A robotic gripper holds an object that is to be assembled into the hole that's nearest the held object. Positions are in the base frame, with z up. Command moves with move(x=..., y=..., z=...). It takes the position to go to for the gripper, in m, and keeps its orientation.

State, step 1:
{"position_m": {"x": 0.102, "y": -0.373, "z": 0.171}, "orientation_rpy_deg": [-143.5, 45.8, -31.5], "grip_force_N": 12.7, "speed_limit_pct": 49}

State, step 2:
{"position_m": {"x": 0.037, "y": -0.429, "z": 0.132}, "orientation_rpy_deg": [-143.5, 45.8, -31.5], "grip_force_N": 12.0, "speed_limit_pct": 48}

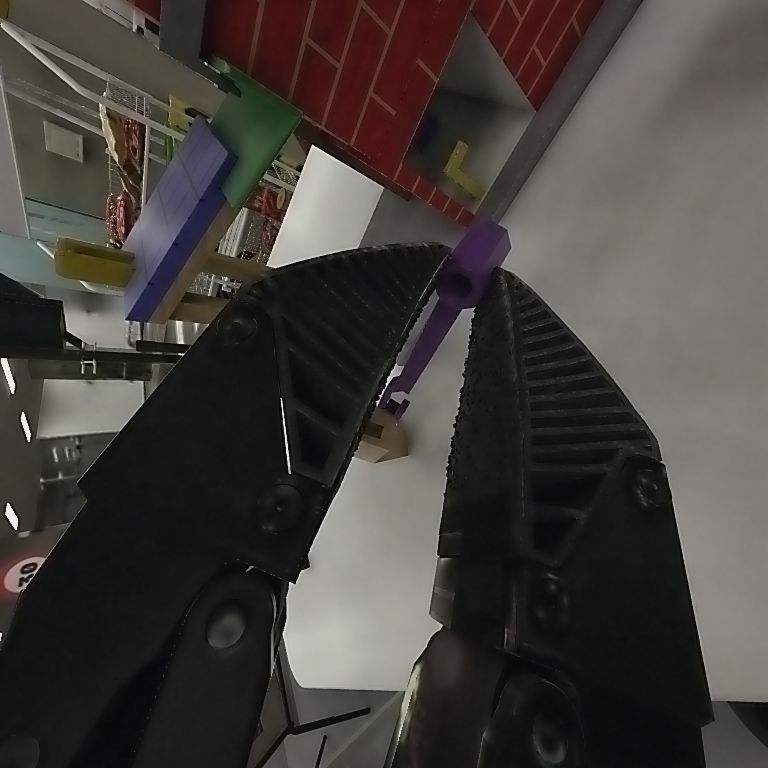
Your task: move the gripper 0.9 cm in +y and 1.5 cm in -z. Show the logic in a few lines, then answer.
Now at {"x": 0.037, "y": -0.429, "z": 0.132}
Move by {"x": 0.000, "y": 0.009, "z": -0.015}
x: 0.037 + 0.000 = 0.037
y: -0.429 + 0.009 = -0.420
z: 0.132 - 0.015 = 0.117
=> move(x=0.037, y=-0.420, z=0.117)
